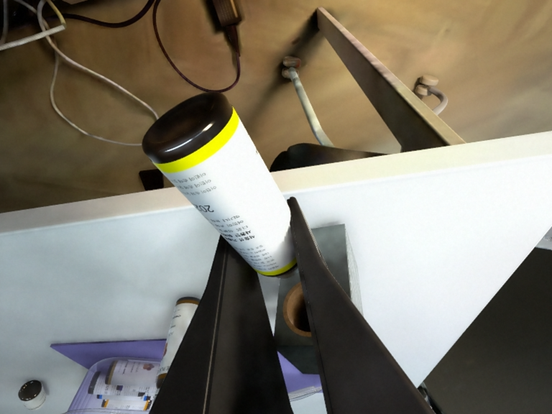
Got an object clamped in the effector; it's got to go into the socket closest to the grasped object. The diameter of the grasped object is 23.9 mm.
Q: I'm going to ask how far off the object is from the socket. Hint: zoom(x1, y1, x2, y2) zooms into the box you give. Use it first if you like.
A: zoom(80, 0, 410, 330)
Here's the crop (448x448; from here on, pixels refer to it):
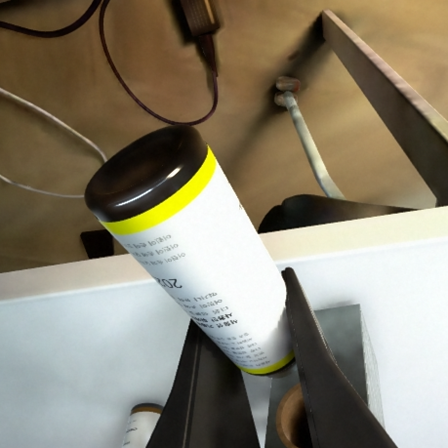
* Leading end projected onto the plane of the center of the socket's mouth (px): (311, 404)
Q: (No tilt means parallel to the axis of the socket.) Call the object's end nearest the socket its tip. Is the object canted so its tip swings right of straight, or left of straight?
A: Right
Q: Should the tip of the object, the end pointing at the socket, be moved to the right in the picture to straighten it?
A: No
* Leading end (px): (280, 354)
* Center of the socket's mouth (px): (313, 415)
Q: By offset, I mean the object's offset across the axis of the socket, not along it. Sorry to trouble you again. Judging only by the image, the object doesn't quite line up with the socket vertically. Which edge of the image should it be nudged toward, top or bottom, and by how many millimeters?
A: Bottom, 4 mm
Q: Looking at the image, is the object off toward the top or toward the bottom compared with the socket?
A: It's off toward the top of the image.
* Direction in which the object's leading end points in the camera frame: [0.38, 0.62, 0.68]
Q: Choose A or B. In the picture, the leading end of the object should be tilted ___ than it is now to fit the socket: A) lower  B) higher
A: A
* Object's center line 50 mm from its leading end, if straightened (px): (204, 230)
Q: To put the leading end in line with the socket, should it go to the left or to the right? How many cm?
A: 0.0 cm
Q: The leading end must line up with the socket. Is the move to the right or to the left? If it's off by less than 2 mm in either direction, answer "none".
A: none
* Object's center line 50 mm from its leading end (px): (196, 240)
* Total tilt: 3.7°
